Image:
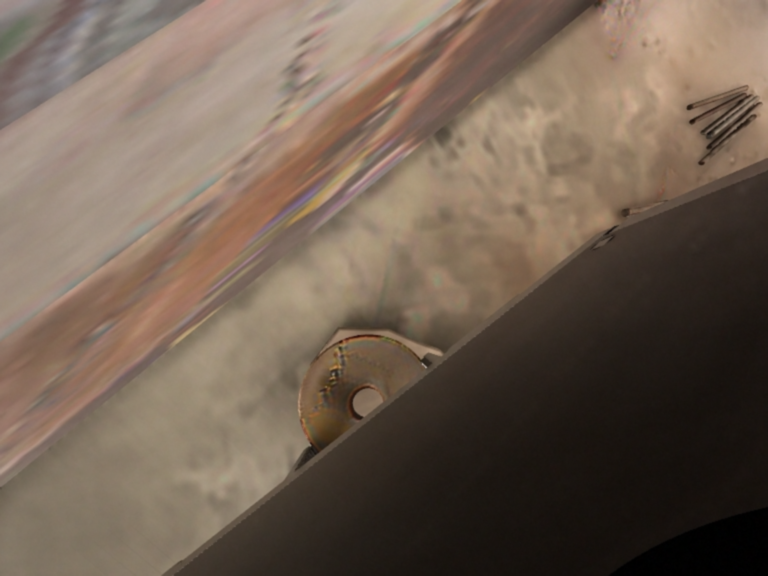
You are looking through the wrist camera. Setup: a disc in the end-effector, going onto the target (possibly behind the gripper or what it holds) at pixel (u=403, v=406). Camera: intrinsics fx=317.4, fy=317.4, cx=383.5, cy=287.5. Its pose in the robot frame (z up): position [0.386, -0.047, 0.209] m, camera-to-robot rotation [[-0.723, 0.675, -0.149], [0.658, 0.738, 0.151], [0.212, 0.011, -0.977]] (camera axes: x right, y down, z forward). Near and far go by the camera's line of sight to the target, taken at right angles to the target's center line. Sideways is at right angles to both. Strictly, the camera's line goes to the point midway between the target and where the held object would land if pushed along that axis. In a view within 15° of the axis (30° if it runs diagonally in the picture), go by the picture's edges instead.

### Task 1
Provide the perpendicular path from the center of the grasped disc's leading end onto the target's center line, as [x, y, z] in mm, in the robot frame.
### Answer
[-9.5, 34.2, 0.0]
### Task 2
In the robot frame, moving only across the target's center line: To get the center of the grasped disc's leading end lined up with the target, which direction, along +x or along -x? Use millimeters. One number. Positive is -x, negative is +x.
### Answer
9
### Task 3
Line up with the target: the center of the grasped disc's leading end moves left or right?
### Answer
Right
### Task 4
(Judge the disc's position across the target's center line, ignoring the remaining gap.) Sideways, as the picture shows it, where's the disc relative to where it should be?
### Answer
Too far left
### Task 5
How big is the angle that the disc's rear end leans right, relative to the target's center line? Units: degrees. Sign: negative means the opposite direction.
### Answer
-5.6
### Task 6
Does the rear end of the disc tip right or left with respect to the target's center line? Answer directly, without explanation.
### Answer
Left
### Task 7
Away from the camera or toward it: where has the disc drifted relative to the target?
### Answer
Toward it
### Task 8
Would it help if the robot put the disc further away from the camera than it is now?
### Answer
Yes
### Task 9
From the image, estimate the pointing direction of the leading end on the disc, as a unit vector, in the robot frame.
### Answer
[-0.08, 0.10, -0.99]
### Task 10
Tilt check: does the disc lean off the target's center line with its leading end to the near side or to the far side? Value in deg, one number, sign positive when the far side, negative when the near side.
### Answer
4.9
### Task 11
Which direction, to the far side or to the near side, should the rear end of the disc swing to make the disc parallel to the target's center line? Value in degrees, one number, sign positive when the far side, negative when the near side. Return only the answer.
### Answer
4.9
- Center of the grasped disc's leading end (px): (367, 402)
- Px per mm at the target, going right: 1.5
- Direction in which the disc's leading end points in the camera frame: [-0.09, 0.01, 1.00]
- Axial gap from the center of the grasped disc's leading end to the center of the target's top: 38 mm
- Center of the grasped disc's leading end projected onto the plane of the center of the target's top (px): (358, 380)
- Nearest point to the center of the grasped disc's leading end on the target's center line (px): (422, 432)
